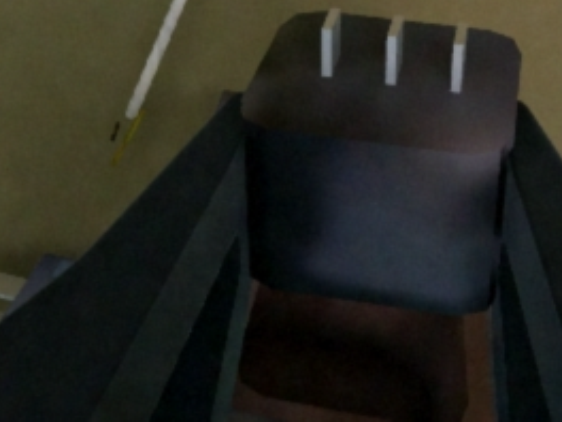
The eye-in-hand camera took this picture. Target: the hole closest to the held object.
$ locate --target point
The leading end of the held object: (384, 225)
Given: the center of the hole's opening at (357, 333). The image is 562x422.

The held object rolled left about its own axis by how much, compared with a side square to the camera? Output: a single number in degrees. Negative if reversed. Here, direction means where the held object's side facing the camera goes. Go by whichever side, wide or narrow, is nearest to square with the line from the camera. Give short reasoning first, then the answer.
Across its leading end, its midline runs from (266, 209) to (504, 242)
Square to the camera, that would run from (261, 226) to (504, 225)
So it's rolled about 10° left
Final answer: +10
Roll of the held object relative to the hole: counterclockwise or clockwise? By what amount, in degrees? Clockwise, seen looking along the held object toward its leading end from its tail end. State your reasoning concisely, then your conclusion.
Across its leading end, its midline runs from (266, 209) to (504, 242)
Matched to the hole, that would run from (262, 223) to (504, 227)
So it's rolled about 9° clockwise
Final answer: clockwise, 9°
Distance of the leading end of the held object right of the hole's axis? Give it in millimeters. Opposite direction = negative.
-1.1
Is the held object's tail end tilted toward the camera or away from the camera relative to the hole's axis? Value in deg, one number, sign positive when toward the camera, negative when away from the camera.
+8
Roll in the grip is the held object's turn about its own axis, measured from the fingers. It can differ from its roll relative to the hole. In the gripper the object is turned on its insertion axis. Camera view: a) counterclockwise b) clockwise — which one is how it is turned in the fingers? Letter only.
b
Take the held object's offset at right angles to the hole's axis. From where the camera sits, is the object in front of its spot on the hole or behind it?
in front
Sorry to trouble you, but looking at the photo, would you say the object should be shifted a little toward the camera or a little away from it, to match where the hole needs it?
away
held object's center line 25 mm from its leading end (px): (389, 45)
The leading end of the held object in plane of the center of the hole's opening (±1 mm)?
no
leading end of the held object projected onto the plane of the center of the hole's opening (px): (325, 402)
